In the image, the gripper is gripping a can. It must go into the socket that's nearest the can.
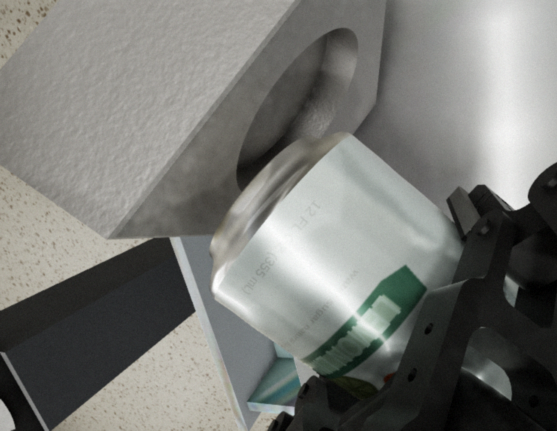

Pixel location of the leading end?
(264, 194)
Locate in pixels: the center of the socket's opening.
(303, 119)
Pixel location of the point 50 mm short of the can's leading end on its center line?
(382, 288)
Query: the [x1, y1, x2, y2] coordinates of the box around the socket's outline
[236, 27, 358, 195]
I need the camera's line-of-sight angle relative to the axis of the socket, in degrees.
72°
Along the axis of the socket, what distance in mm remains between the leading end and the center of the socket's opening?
7.9 mm
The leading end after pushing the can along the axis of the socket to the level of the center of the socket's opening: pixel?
(244, 180)
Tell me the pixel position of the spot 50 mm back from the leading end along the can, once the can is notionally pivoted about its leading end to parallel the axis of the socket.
(388, 283)
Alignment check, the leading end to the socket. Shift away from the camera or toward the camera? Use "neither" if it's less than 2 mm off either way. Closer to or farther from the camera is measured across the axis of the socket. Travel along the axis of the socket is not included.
Away
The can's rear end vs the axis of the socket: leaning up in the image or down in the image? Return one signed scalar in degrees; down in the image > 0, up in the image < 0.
3
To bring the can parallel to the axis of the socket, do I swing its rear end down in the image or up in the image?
Up
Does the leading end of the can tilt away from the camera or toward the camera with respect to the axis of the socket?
Toward
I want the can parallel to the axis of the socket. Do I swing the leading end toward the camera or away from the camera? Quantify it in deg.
Away, 4°
